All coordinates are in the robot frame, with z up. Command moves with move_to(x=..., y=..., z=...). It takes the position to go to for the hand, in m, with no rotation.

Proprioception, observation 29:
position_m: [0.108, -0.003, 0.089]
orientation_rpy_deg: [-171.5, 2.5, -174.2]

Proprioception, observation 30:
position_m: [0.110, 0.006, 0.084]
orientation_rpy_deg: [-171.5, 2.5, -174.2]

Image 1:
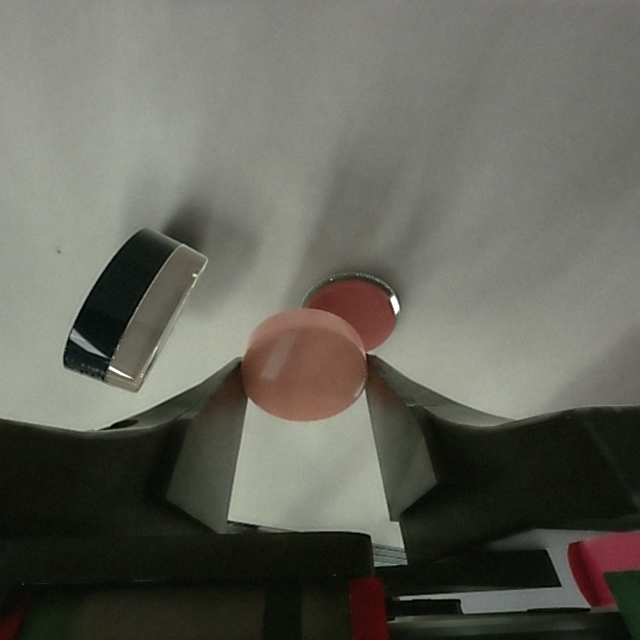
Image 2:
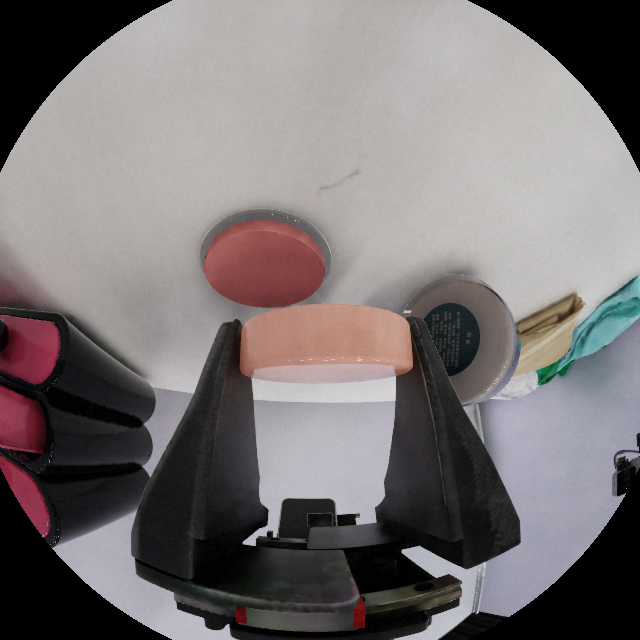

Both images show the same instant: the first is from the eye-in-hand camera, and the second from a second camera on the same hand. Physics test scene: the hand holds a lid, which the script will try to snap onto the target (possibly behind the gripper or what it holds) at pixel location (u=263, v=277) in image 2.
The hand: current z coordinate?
0.084 m

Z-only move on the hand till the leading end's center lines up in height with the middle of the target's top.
move_to(x=0.110, y=0.006, z=0.058)

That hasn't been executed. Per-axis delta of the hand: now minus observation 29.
[0.002, 0.009, -0.005]
